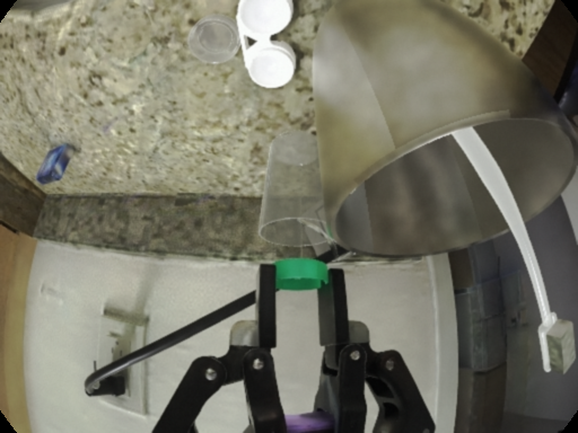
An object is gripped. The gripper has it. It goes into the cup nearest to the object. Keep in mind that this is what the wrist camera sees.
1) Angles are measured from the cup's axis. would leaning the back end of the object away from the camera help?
yes
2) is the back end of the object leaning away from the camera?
no
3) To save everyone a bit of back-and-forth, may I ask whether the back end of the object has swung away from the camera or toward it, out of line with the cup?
Toward
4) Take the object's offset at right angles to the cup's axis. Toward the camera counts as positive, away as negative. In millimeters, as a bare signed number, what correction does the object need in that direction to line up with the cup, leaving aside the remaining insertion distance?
-31.0
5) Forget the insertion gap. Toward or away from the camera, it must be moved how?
Away from the camera
